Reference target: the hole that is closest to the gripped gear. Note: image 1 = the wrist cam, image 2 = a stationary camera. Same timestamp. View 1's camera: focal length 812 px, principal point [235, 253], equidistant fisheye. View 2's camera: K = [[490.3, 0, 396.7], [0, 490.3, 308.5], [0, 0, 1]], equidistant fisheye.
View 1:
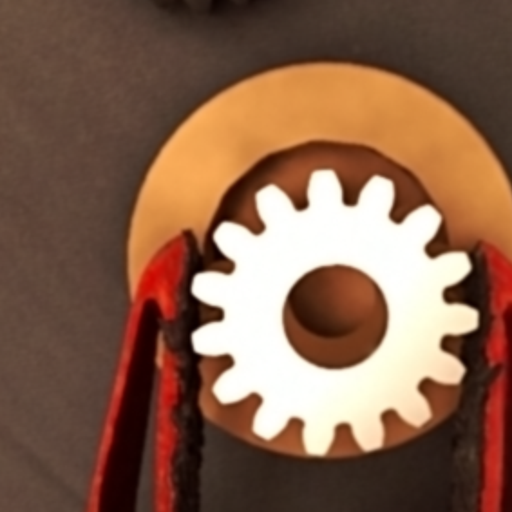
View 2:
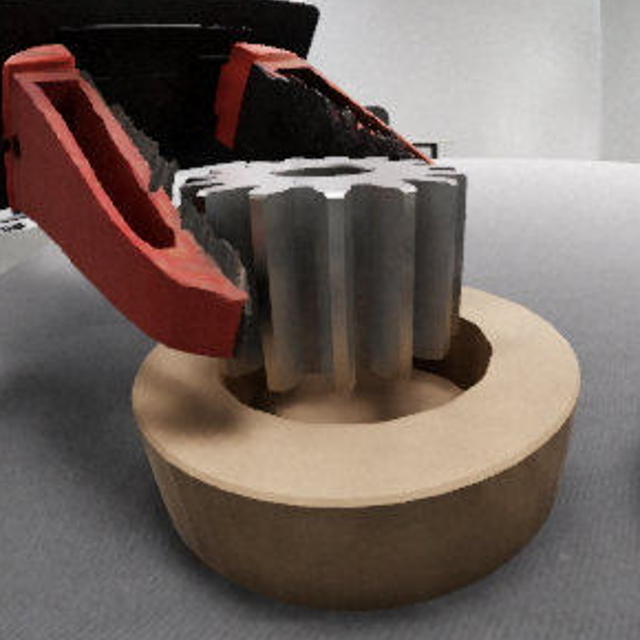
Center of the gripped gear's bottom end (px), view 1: [331, 294]
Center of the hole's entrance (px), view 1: [327, 266]
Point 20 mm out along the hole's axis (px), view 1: [328, 284]
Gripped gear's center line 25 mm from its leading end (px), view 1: [335, 317]
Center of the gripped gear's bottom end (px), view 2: [328, 324]
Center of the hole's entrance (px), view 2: [353, 345]
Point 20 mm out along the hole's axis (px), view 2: [347, 223]
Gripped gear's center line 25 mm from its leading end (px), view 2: [322, 171]
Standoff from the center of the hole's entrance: 3 mm
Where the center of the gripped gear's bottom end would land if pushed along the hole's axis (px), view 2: [329, 340]
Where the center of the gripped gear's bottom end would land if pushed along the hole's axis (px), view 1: [331, 292]

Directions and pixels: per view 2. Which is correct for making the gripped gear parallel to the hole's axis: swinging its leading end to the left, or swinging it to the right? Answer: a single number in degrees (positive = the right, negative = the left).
+1

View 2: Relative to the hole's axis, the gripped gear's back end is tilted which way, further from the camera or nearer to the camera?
Nearer

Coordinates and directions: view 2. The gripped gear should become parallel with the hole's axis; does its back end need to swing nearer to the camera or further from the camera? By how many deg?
Further, 2°

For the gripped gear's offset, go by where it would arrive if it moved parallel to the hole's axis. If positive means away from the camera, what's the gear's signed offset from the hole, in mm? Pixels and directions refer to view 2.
+3 mm

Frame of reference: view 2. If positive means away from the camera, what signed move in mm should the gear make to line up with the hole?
-3 mm
